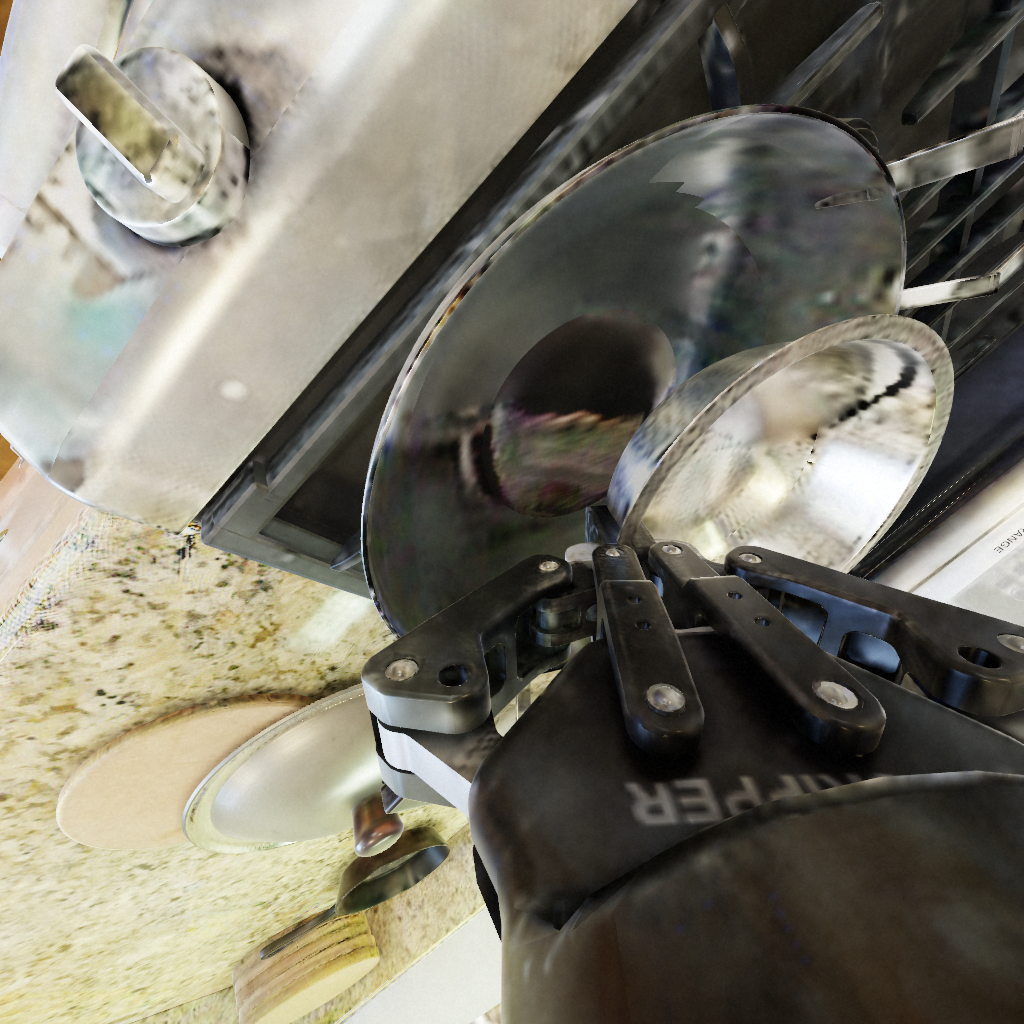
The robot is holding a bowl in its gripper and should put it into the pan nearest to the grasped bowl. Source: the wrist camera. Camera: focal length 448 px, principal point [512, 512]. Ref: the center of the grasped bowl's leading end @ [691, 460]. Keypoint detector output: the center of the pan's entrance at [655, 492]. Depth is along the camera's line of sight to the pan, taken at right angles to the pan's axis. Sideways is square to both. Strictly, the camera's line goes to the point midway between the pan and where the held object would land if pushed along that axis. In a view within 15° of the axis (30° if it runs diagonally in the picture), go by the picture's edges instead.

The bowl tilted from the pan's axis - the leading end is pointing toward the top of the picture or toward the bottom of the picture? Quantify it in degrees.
0 degrees
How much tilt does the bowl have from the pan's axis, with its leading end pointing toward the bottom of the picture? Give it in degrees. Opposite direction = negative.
0
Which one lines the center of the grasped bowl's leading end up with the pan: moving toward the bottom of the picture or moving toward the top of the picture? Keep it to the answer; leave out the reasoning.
Down
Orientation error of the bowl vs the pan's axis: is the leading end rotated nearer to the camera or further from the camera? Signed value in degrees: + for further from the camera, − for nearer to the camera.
9
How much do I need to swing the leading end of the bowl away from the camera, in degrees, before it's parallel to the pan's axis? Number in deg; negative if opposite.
-9
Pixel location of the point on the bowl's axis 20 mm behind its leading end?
[723, 483]
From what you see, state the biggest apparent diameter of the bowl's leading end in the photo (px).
172 px
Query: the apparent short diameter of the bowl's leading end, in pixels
107 px
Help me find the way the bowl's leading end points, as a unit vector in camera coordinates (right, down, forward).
[-0.34, -0.55, 0.77]
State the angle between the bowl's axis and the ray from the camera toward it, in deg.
50 degrees
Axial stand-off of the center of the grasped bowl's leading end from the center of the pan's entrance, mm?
5.5 mm
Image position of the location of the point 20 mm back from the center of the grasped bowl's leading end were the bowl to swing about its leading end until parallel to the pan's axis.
[726, 486]
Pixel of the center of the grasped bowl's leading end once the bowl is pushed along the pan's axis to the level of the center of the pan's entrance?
[682, 454]
